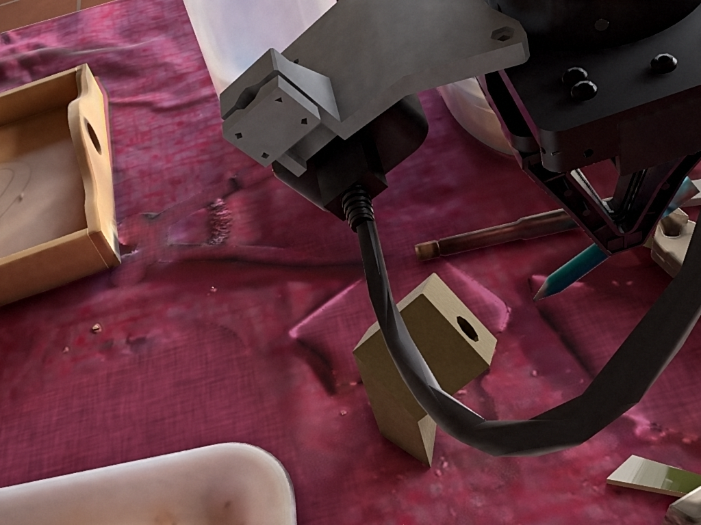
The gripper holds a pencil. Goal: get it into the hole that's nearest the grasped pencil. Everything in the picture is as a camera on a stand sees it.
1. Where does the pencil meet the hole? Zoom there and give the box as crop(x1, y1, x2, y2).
crop(380, 210, 580, 410)
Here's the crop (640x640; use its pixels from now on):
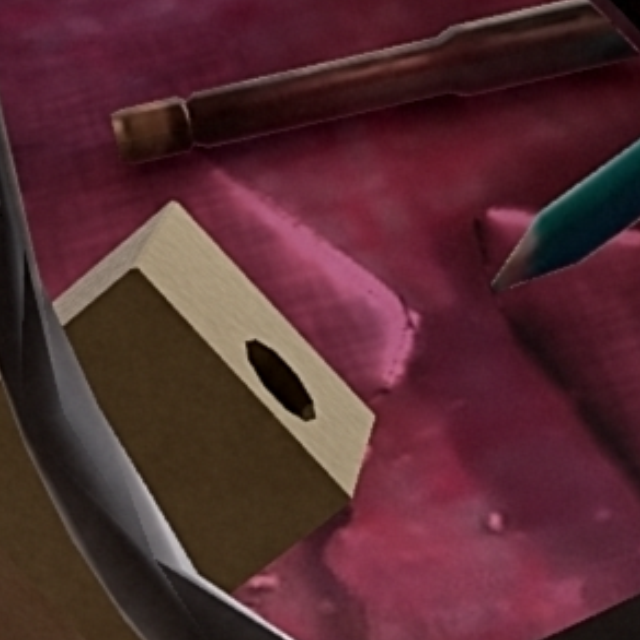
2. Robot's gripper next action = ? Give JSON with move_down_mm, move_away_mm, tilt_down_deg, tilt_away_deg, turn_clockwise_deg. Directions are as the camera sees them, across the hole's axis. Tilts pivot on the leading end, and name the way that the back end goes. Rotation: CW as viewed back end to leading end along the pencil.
{"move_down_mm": -7.0, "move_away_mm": 3.5, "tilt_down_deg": -2, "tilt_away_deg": -2, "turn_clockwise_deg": 0}
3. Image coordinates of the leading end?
(493, 288)
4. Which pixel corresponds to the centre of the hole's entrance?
(280, 380)
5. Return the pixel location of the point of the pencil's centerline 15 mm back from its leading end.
(601, 210)
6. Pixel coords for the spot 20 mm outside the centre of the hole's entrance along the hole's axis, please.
(407, 278)
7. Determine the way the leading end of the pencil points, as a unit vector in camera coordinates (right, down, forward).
[-0.72, 0.59, 0.35]
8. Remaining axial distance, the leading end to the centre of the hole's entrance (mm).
28.2 mm
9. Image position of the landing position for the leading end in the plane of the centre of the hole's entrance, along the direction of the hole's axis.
(310, 432)
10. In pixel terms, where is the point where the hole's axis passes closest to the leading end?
(460, 236)
